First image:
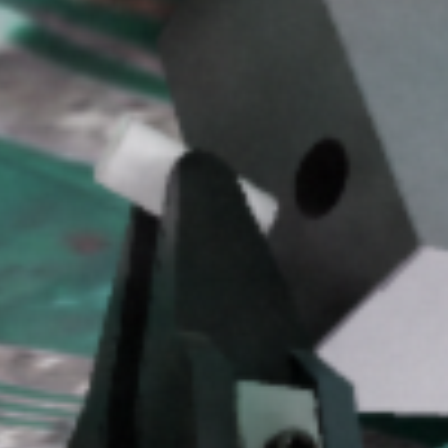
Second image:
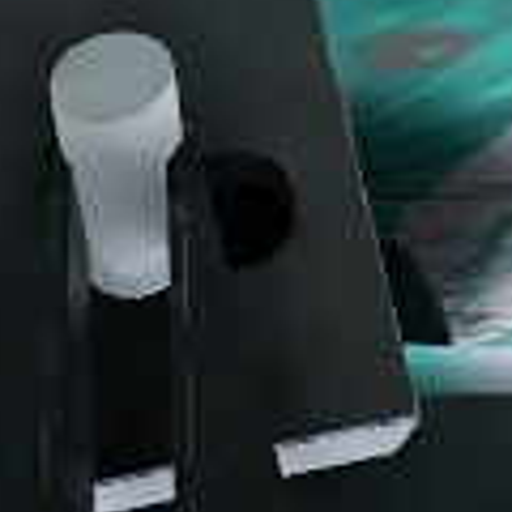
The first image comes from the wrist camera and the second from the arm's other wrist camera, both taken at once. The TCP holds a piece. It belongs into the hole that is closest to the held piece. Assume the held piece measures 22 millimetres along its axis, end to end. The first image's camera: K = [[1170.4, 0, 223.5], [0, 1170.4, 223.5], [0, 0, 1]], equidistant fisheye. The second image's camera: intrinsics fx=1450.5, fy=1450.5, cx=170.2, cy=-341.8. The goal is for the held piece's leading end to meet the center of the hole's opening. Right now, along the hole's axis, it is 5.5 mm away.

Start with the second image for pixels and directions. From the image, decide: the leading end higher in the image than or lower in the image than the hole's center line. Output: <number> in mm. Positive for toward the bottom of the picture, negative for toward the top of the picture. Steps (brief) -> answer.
Leading end at (139, 252), hole at (230, 207)
Gap along the axis ≈ 5.5 mm
Pushed straight in, it lands at (145, 264)
Its miss has a component of 56.3 px toward the bottom of the picture
Scale that way ≈ 12.06 px/mm
Offset = 56.3 / 12.06 = 4.7 mm
So: 4.7
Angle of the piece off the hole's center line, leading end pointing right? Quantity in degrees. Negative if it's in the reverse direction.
4
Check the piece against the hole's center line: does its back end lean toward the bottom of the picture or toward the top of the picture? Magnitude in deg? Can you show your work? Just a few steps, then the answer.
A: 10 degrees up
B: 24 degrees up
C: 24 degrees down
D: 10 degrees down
Leading end at (139, 252)
20 mm back along its center line: (100, 92)
If it were straight, that would be at (115, 199)
The difference has a component of 113.5 px toward the top of the picture
At about 13.79 px/mm, that's 113.5 / 13.79 = 8.2 mm
Its back end leans asin(8.2 / 20) = 24° that way, so its leading end points toward the bottom of the picture
So: B
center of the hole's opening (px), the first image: (320, 177)
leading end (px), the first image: (258, 230)
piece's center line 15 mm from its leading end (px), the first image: (156, 177)
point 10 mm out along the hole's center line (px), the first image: (256, 166)
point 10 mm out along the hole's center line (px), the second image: (226, 180)
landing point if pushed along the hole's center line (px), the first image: (293, 235)
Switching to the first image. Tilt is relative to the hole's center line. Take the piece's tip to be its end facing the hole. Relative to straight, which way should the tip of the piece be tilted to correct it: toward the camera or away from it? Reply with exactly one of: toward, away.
away
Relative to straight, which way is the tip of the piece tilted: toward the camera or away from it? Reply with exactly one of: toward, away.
toward
